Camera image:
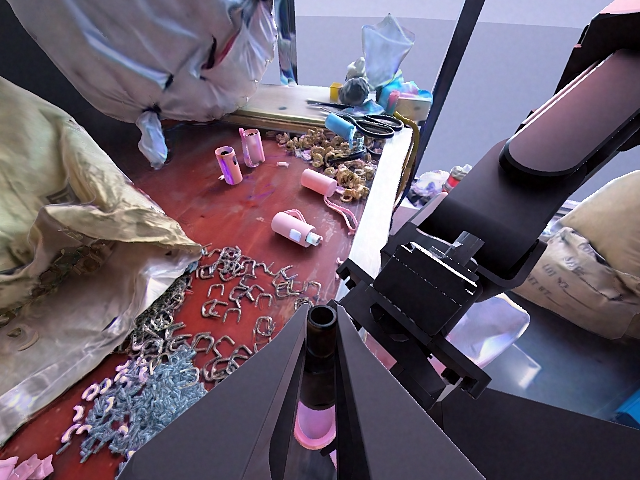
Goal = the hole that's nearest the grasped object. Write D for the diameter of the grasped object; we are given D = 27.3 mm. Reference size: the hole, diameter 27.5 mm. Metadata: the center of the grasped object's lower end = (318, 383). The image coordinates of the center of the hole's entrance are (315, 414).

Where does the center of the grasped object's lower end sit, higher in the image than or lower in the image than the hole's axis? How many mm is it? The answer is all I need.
higher, 13 mm

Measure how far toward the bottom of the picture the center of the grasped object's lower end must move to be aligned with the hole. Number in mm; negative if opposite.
13

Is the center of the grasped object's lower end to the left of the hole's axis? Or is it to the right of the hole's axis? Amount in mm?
right, 2 mm

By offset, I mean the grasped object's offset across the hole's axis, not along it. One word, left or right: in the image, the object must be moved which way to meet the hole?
left

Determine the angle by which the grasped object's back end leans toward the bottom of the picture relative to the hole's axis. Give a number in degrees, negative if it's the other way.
-22

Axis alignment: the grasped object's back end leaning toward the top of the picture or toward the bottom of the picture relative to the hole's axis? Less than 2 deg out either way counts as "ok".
up

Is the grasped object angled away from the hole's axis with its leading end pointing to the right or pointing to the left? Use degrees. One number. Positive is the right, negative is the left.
-1
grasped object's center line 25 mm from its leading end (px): (320, 354)
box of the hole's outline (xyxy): [292, 387, 337, 445]
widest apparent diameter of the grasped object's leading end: 52 px
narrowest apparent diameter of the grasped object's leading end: 49 px
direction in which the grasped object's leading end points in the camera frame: [-0.03, 0.88, 0.47]
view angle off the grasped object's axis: 29 deg

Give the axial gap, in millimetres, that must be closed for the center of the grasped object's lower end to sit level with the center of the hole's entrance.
Can't tell exactly from nearly end-on: probably 18 to 36 mm. A side view would help.
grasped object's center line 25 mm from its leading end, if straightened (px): (319, 376)
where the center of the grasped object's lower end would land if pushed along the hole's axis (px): (318, 388)
